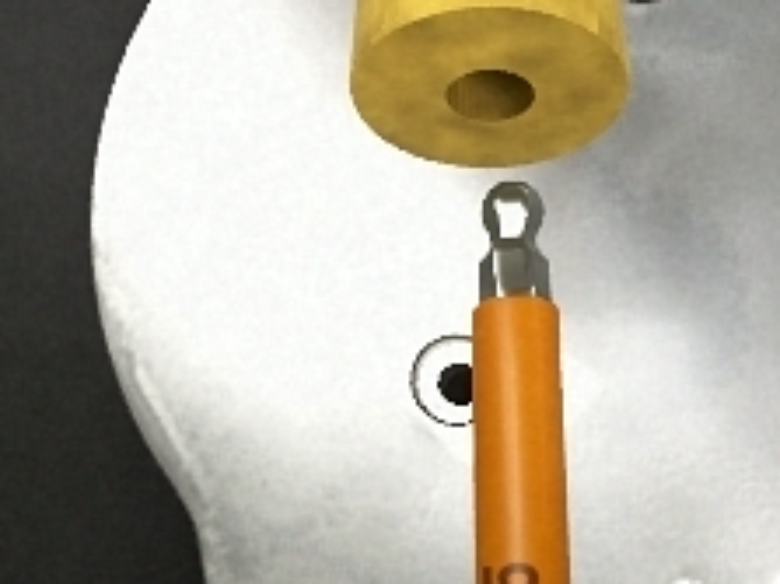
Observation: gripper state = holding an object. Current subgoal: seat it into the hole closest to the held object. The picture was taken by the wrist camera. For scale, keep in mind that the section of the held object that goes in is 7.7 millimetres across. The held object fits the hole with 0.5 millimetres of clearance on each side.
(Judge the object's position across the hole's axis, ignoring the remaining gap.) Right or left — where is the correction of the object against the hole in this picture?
Left
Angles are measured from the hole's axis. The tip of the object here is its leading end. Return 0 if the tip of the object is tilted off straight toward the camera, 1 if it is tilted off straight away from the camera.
0
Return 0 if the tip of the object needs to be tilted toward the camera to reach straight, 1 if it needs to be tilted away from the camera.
1
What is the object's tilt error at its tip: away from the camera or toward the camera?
The tip is off by 5° toward the camera.
